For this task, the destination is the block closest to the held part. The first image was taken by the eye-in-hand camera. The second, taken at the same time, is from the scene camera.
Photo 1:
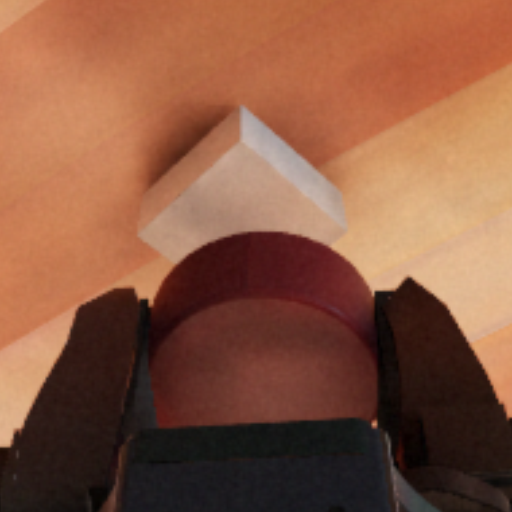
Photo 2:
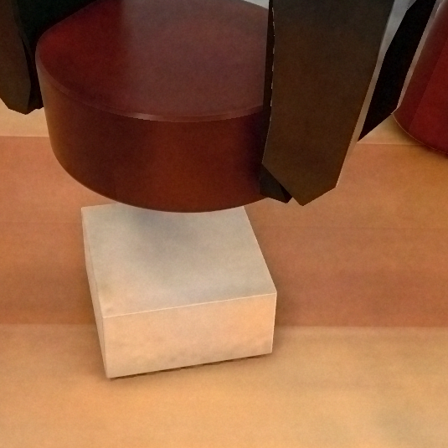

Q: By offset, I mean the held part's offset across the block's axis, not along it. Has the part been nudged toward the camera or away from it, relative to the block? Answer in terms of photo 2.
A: Toward it
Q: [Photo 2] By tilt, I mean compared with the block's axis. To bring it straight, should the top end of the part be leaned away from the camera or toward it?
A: Lean it 2 degrees toward the camera.
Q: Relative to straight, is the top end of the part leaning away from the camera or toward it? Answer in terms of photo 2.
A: It leans 2 degrees away from the camera.
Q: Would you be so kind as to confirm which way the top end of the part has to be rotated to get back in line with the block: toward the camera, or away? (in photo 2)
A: Toward
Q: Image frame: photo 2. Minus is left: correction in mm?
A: -1 mm
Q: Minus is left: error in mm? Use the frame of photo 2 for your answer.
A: 1 mm
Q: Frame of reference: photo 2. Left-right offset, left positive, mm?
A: -1 mm
